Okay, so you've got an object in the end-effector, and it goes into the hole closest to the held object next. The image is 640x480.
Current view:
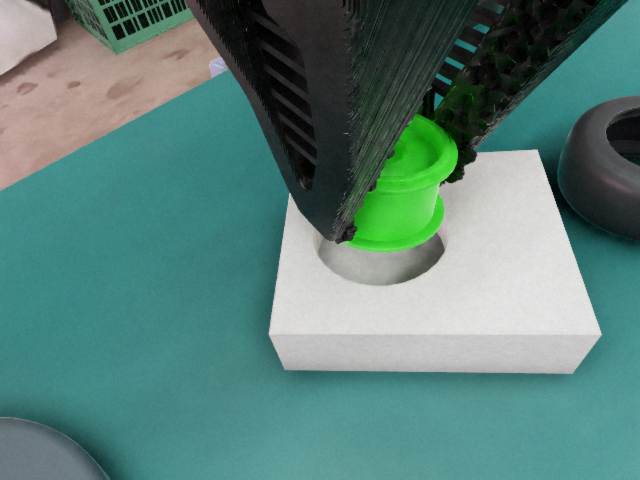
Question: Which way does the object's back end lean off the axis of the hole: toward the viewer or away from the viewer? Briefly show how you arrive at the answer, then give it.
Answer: Leading end at (377, 209)
10 mm back along its center line: (380, 180)
If it were straight, that would be at (376, 183)
The difference has a component of 3.0 px away from the viewer
At about 2.76 px/mm, that's 3.0 / 2.76 = 1.1 mm
Its back end leans asin(1.1 / 10) = 6° that way, so its leading end points toward the viewer
So: away

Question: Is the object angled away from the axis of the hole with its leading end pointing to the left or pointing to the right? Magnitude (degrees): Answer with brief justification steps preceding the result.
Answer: Leading end at (377, 209)
10 mm back along its center line: (380, 180)
If it were straight, that would be at (376, 183)
The difference has a component of 4.2 px to the right
At about 3.97 px/mm, that's 4.2 / 3.97 = 1.1 mm
Its back end leans asin(1.1 / 10) = 6° that way, so its leading end points to the left
So: 6° left

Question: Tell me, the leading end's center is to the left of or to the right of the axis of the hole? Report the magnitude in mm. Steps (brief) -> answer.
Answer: Leading end at (377, 209), hole at (379, 228)
Gap along the axis ≈ 7.8 mm
Pushed straight in, it lands at (378, 228)
Its miss has a component of 0.9 px to the left
Scale that way ≈ 3.56 px/mm
Offset = 0.9 / 3.56 = 0.3 mm
So: 0.3 mm left
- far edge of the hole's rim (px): (377, 181)
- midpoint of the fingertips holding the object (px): (372, 200)
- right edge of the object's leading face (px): (441, 211)
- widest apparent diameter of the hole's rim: 137 px
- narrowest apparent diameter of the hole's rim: 104 px
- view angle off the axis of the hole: 40°
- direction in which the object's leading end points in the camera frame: [0.01, 0.70, 0.71]
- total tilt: 9°
